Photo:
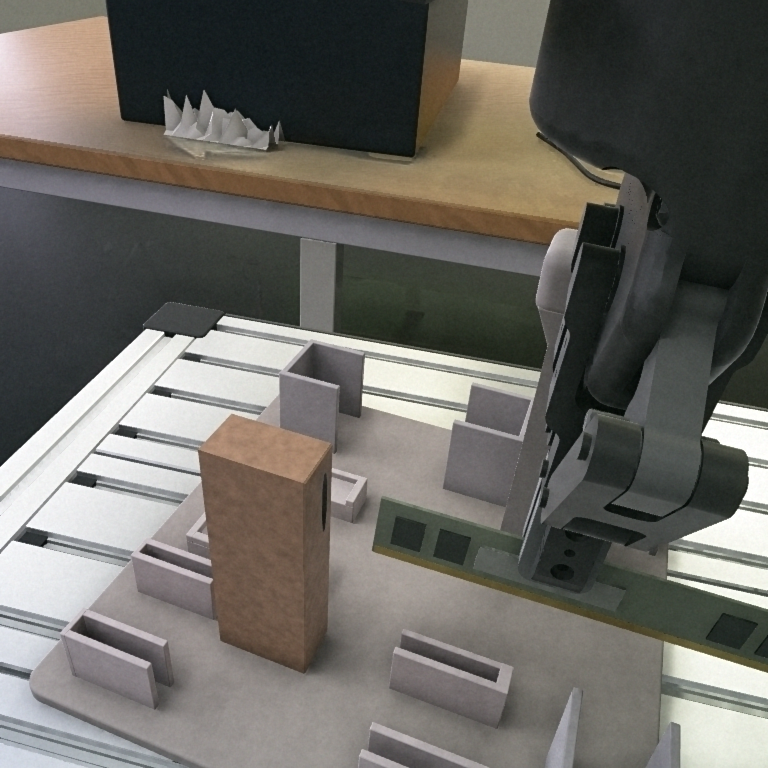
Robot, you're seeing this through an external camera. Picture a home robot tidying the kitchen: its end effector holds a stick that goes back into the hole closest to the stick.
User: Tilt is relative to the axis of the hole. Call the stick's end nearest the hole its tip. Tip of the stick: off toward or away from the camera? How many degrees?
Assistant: Toward, 6°
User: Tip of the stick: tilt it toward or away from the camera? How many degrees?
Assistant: Away, 6°
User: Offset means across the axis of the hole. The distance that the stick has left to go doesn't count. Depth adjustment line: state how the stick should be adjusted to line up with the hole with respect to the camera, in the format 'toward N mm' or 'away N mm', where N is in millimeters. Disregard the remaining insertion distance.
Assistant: toward 3.5 mm
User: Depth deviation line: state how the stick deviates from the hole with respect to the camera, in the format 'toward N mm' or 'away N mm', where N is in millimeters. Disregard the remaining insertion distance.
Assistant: away 3.5 mm
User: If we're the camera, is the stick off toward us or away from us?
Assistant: away from us
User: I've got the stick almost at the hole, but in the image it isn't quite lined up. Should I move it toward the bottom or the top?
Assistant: top
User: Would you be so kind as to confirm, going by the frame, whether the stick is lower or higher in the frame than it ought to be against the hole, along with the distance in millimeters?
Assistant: Lower, 1.3 mm
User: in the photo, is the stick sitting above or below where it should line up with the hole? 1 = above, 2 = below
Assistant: 2
